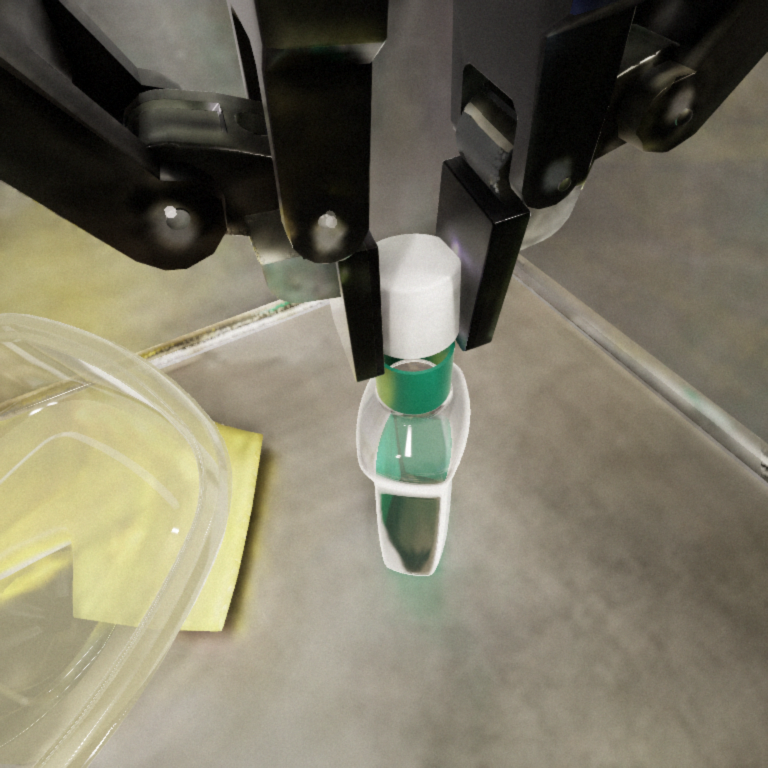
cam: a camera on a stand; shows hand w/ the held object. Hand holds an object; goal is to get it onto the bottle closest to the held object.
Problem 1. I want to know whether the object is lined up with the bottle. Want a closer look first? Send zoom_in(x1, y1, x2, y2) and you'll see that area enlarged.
zoom_in(310, 230, 510, 430)
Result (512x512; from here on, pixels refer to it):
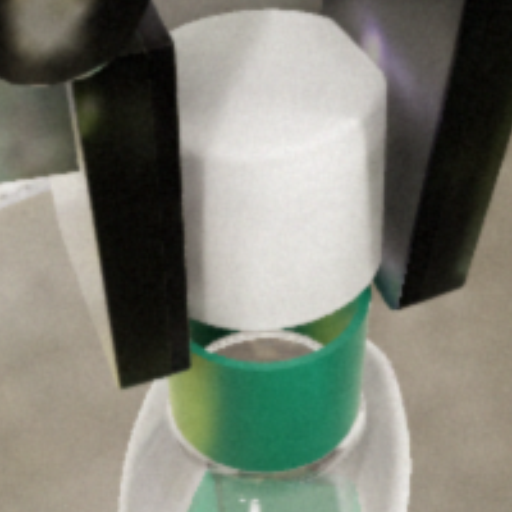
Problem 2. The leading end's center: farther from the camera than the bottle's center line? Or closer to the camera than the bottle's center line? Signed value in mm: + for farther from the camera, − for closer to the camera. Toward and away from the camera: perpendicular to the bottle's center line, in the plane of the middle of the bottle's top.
4.2
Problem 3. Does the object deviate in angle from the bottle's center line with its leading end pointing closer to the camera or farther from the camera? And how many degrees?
4.1° closer
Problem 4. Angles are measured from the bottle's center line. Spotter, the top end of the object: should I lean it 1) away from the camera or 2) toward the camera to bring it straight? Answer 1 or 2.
2
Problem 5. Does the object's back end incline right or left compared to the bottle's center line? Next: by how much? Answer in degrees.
2.6° left
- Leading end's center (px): (262, 248)
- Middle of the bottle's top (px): (262, 287)
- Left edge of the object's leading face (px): (144, 255)
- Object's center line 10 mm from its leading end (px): (255, 161)
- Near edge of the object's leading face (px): (263, 331)
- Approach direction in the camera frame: [0.07, 0.62, 0.78]
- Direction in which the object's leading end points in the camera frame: [0.11, 0.67, 0.73]
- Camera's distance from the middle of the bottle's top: 10.0 cm
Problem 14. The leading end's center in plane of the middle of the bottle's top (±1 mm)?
Yes
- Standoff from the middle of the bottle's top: 1.0 mm
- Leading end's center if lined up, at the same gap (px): (262, 280)
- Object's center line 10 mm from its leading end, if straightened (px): (260, 166)
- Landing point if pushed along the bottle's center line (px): (262, 255)
